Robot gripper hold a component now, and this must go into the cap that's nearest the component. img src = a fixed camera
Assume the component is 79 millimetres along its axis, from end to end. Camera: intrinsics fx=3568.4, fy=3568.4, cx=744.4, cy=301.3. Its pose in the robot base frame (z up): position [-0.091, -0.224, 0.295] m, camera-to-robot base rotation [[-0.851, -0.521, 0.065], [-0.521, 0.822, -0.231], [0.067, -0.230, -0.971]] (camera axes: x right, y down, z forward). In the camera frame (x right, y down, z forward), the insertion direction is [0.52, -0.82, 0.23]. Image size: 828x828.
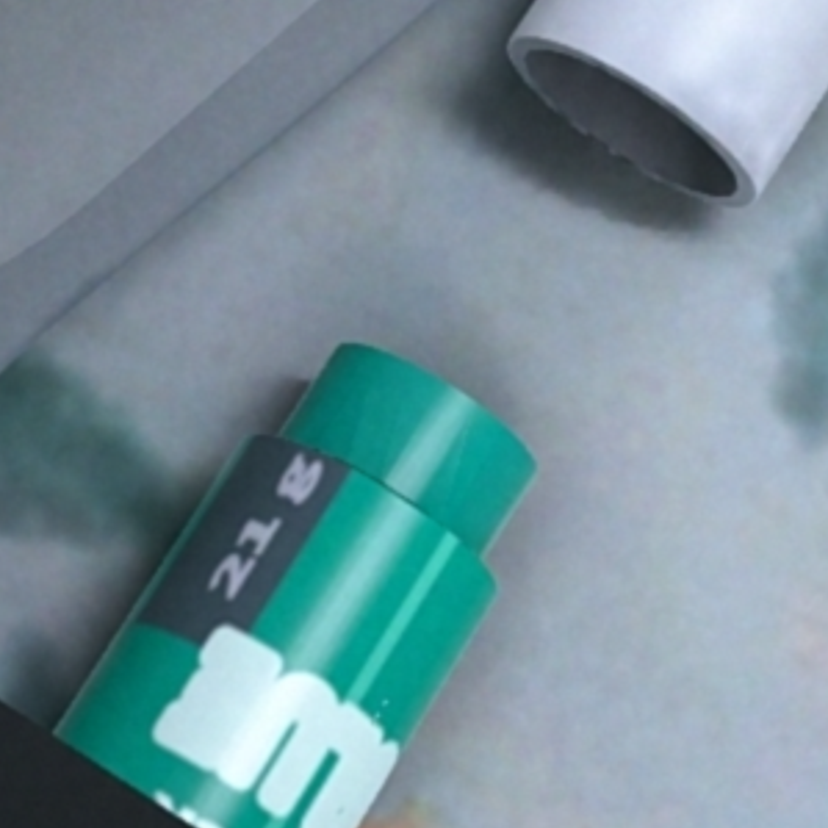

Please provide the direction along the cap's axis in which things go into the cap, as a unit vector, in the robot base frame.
[0.00, -1.00, 0.00]

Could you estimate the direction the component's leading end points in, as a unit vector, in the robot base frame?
[0.03, -1.00, -0.09]

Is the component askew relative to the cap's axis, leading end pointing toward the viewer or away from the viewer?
Away

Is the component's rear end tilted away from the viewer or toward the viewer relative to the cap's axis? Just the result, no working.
Toward

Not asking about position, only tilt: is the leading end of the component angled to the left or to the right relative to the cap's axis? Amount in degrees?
Left, 1.1°

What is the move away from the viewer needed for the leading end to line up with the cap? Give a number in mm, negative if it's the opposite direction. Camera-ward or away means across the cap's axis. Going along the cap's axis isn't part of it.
-3.1

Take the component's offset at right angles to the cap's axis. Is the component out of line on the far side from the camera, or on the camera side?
On the far side from the camera, 3.1 mm.

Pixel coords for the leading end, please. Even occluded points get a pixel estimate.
(436, 410)

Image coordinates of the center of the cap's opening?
(630, 123)

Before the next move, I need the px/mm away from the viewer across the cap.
3.1

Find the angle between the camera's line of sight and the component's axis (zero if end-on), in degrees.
75.2°

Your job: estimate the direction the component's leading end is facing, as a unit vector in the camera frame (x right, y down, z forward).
[0.49, -0.81, 0.32]

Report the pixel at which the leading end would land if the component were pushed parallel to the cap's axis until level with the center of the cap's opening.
(620, 128)

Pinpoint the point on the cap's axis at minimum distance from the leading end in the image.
(444, 409)
